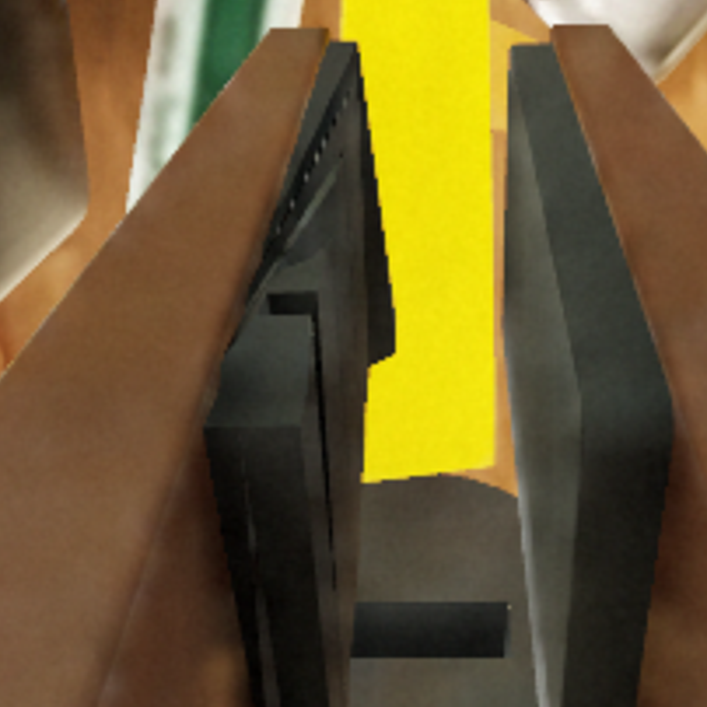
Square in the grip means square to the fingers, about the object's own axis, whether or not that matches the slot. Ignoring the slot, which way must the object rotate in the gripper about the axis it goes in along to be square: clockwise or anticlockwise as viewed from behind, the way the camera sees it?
clockwise

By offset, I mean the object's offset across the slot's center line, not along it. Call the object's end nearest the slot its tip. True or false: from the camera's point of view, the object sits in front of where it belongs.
False

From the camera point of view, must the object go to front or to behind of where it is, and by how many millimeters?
To front, 4.3 mm

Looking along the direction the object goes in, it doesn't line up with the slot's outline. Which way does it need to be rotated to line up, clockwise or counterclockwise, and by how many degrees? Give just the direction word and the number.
clockwise 10

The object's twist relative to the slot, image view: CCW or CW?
CCW
